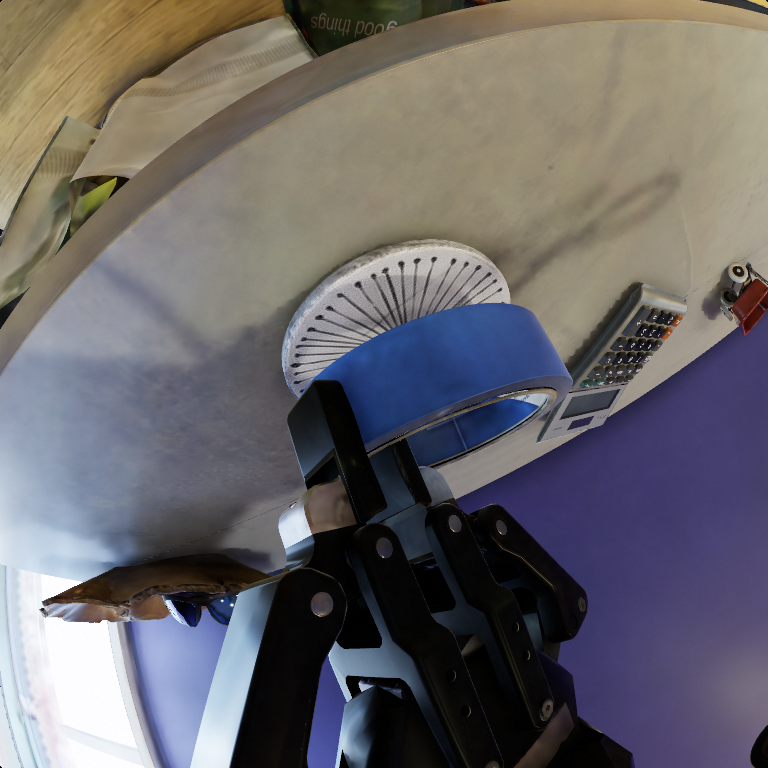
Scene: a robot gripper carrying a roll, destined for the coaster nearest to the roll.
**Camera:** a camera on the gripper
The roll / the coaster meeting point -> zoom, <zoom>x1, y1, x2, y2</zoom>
<zoom>200, 80, 650, 530</zoom>
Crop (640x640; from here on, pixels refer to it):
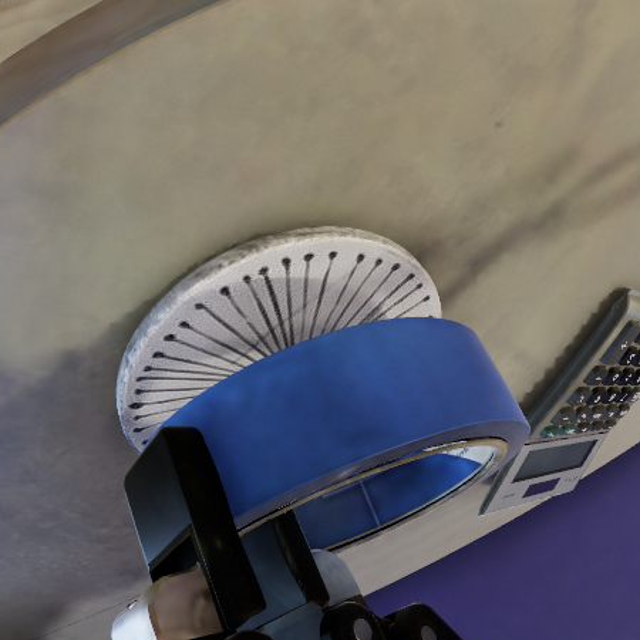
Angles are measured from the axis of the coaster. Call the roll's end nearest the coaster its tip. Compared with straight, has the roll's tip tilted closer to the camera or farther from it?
Closer to the camera.
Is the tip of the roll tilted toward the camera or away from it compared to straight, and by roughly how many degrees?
Toward the camera, 10°
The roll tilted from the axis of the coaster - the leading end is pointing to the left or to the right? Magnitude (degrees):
right, 4 degrees
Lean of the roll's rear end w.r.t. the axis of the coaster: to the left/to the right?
left
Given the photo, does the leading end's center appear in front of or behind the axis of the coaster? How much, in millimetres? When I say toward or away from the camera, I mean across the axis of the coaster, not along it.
in front, 11 mm
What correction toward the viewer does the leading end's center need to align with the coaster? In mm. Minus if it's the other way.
-11
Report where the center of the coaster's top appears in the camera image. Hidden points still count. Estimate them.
(292, 386)
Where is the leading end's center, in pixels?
(321, 429)
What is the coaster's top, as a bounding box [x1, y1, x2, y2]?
[119, 238, 441, 484]
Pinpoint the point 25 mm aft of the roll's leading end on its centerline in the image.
(357, 519)
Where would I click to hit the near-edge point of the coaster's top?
(229, 265)
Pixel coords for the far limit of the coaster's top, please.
(328, 458)
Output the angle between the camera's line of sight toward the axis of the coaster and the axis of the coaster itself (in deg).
54 degrees
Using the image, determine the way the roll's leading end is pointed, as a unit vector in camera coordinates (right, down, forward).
[-0.32, -0.87, 0.38]
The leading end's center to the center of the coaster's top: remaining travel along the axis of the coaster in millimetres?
25 mm
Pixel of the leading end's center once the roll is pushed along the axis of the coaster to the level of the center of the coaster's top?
(287, 362)
